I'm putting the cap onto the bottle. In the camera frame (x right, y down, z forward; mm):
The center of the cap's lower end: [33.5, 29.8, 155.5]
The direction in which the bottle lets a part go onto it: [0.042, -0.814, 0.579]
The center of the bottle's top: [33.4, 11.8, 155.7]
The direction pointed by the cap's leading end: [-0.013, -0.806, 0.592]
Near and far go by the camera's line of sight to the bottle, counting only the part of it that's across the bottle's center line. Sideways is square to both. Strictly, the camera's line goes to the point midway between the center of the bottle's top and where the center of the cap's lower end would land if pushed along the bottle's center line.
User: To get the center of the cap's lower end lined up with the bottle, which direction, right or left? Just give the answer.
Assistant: Right

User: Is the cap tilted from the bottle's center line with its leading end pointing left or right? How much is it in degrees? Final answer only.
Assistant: Left, 3°

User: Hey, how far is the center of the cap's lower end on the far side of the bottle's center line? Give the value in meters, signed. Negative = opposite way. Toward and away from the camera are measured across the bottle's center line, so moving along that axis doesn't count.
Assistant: 0.010

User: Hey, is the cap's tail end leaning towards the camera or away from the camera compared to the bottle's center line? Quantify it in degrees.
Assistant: 0°
